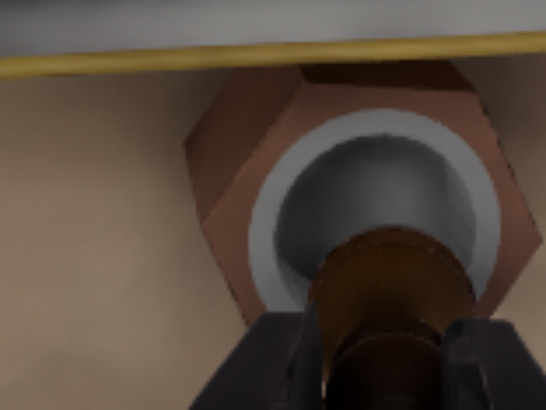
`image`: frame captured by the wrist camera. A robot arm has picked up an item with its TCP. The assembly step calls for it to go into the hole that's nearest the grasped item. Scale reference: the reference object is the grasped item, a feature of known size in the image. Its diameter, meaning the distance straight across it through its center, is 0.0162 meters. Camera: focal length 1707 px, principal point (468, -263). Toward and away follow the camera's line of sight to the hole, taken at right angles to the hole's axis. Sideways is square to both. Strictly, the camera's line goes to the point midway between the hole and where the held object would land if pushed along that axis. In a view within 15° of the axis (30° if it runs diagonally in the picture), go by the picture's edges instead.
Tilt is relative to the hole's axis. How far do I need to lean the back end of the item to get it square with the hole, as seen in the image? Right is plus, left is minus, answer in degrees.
9°
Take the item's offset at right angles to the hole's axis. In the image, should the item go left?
No
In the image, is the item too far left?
Yes
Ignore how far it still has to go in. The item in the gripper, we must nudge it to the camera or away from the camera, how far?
To the camera, 3.0 mm.
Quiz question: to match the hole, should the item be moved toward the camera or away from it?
Toward it
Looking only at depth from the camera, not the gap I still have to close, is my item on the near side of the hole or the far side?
It's on the far side.
